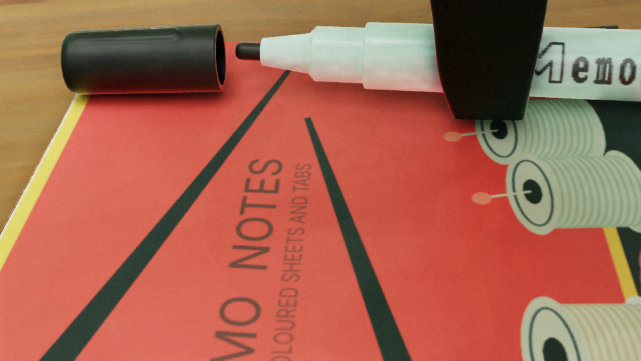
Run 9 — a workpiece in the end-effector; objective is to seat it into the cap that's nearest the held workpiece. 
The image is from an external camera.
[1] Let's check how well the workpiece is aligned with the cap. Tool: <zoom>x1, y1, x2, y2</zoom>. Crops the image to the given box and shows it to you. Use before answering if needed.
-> <zoom>170, 0, 350, 180</zoom>
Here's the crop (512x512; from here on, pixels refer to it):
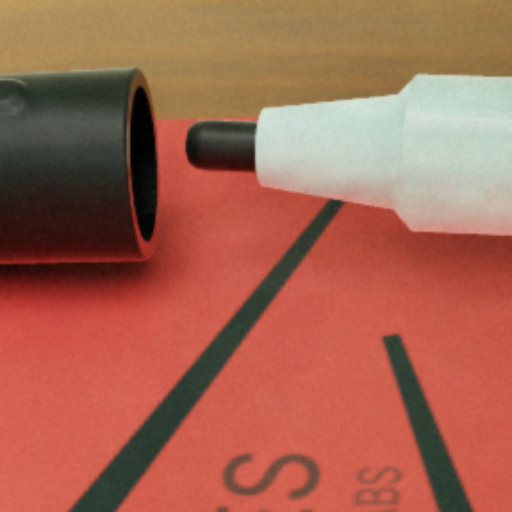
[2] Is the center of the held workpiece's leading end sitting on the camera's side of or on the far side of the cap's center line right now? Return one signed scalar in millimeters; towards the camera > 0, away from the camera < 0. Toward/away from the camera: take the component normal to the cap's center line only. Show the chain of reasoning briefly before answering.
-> Leading end at (188, 144), cap at (143, 164)
Gap along the axis ≈ 3.9 mm
Pushed straight in, it lands at (139, 146)
Its miss has a component of 3.0 px towards the camera
Scale that way ≈ 2.22 px/mm
Offset = 3.0 / 2.22 = 1.4 mm
Answer: 1.4
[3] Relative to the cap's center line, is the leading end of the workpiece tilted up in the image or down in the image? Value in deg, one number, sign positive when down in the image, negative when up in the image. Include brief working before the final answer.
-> Leading end at (188, 144)
20 mm back along its center line: (441, 154)
If it were straight, that would be at (443, 136)
The difference has a component of 18.1 px down in the image
At about 13.05 px/mm, that's 18.1 / 13.05 = 1.4 mm
Its rear end leans asin(1.4 / 20) = 4° that way, so its leading end points up in the image
Answer: -4
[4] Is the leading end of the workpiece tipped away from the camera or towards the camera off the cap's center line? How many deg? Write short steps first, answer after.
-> Leading end at (188, 144)
20 mm back along its center line: (441, 154)
If it were straight, that would be at (443, 136)
The difference has a component of 1.6 px towards the camera
At about 0.83 px/mm, that's 1.6 / 0.83 = 1.9 mm
Its rear end leans asin(1.9 / 20) = 5° that way, so its leading end points away from the camera
Answer: 5° away
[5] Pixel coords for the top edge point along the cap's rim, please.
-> (140, 85)
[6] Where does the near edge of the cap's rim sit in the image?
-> (129, 165)
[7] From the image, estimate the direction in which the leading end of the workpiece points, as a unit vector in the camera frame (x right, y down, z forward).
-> [-0.99, -0.06, 0.16]
